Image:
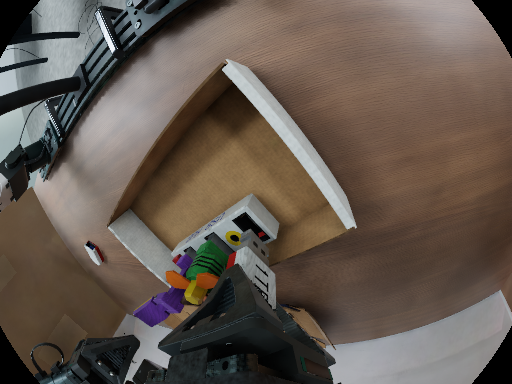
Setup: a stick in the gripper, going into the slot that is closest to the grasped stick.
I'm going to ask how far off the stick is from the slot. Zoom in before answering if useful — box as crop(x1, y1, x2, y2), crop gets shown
crop(210, 200, 310, 300)
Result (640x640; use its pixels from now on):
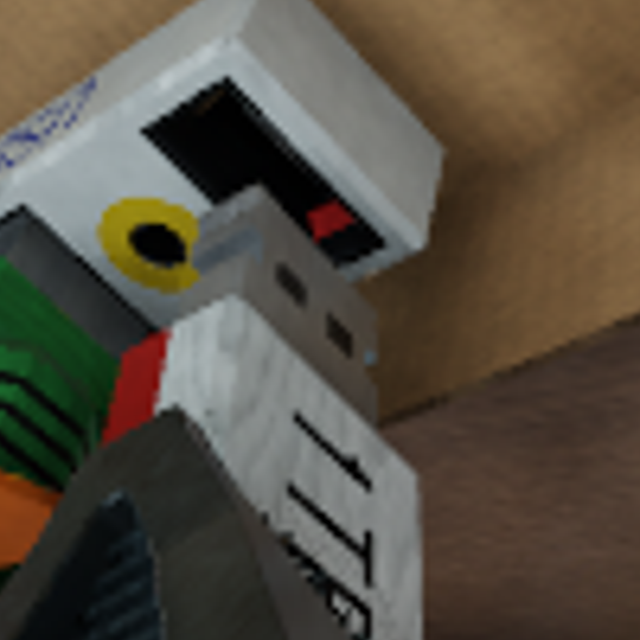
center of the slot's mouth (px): [264, 188]
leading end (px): [289, 260]
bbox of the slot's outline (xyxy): [153, 87, 373, 278]
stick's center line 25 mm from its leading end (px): [280, 357]
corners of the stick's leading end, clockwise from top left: [199, 211], [258, 176], [376, 306], [318, 337]
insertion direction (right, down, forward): [0.22, -0.48, 0.85]
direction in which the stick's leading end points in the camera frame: [0.05, -0.40, 0.92]
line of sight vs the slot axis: 42.3°
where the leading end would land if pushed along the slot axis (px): [302, 223]
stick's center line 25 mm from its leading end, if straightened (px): [253, 366]
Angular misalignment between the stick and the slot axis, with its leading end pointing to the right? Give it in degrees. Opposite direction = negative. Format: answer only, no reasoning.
-7.9
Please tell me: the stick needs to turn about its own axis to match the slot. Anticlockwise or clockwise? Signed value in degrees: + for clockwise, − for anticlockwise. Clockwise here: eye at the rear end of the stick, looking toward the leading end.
-3.8
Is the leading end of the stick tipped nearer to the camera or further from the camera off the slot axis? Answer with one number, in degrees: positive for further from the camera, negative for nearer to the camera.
8.4
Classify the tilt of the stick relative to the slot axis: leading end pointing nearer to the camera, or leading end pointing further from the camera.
further
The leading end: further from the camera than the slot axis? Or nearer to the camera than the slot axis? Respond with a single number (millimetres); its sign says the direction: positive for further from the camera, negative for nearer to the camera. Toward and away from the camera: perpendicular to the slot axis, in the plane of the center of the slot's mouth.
4.8
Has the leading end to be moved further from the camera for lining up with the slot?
no
